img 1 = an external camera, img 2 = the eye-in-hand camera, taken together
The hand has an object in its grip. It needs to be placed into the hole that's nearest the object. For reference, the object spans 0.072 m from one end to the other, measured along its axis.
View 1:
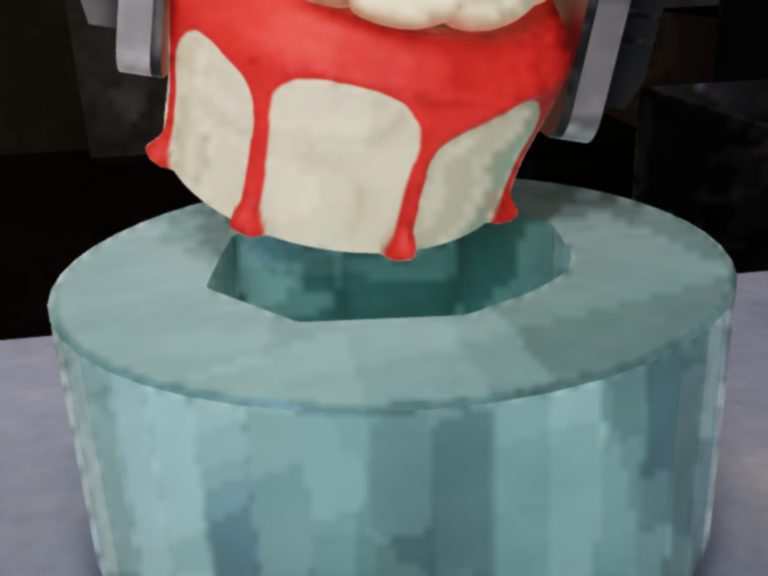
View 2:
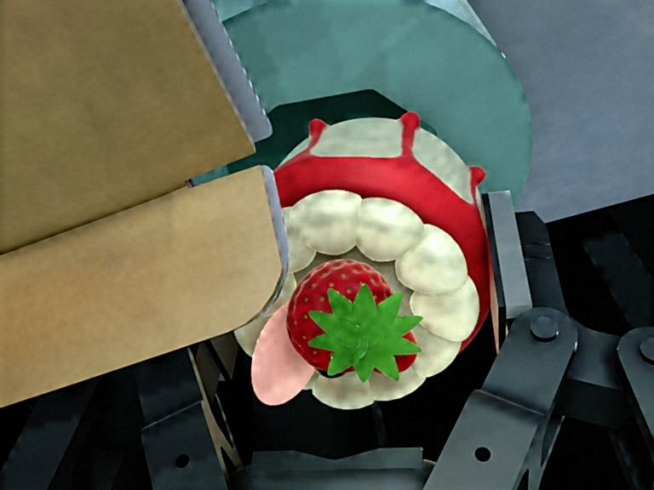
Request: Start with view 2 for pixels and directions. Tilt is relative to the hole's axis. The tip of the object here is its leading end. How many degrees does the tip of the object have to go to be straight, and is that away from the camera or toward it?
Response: 18°, toward the camera

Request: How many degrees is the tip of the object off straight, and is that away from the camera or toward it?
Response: 18°, away from the camera

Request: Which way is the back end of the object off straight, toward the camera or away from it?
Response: Toward the camera, by 18°.

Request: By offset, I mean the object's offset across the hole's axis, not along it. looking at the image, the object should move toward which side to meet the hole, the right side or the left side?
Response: the left side

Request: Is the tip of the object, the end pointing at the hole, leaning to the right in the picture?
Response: Yes

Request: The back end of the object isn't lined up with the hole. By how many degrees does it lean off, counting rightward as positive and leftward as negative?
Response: -12°

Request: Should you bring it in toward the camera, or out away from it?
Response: Out away from it
